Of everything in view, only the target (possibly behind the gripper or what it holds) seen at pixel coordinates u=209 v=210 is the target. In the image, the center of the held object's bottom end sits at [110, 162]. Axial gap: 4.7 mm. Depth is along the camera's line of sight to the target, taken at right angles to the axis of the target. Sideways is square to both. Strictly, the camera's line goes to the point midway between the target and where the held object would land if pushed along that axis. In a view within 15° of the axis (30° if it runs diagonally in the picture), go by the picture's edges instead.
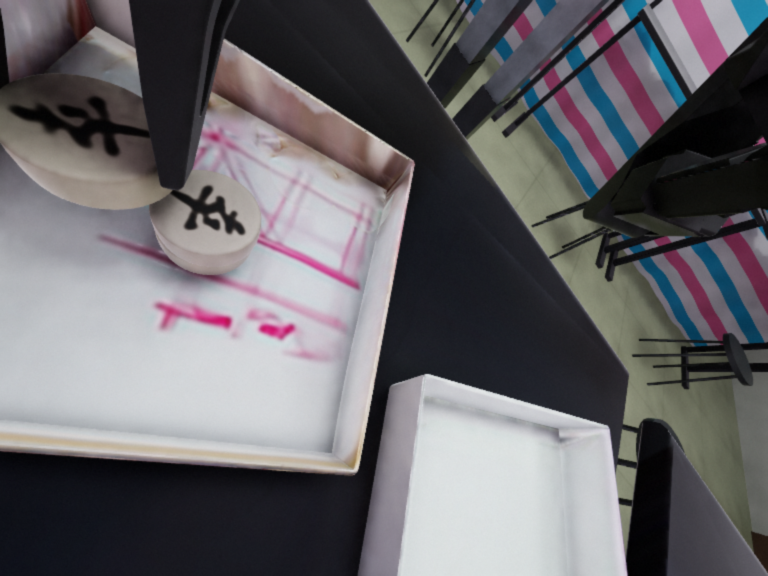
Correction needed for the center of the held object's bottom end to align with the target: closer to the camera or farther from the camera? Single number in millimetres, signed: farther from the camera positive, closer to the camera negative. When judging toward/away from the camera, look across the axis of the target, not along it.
-11.8
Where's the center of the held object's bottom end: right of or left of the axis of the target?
Left
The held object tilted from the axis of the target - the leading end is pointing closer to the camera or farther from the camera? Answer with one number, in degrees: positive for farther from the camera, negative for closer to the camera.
-4
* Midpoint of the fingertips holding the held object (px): [89, 161]
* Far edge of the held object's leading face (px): [95, 115]
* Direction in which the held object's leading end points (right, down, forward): [-0.48, 0.34, 0.81]
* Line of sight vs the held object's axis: 41°
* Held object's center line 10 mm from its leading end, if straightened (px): [92, 129]
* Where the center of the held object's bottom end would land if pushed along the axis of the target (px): [117, 174]
